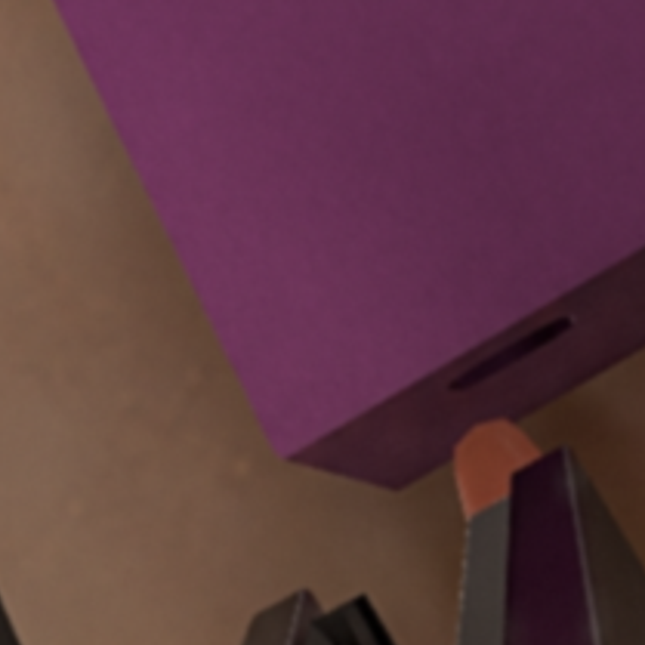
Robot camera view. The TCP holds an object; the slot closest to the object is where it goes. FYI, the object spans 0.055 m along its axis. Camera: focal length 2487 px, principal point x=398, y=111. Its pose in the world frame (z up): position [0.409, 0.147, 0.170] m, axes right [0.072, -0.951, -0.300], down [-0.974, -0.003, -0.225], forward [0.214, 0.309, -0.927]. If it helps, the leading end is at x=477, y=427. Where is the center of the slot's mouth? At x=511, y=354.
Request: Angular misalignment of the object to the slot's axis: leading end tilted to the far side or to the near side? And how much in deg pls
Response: 10° to the far side
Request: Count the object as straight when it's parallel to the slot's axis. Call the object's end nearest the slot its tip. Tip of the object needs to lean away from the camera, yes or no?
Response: No
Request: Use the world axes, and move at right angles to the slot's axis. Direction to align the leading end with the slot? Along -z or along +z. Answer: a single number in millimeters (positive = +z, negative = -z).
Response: 5.1
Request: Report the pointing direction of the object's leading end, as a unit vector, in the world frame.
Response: [0.82, 0.54, -0.18]
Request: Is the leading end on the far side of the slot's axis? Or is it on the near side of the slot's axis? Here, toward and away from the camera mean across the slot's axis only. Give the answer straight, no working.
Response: far side
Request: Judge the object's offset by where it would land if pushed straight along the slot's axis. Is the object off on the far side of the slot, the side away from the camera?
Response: Yes
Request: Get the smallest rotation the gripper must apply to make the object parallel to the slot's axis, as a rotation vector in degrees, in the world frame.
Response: [5, -9, -1]
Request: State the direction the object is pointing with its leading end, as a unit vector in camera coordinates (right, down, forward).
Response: [-0.40, -0.76, 0.51]
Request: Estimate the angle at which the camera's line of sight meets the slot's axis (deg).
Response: 76
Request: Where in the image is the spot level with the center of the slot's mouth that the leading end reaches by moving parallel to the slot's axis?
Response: x=466, y=404
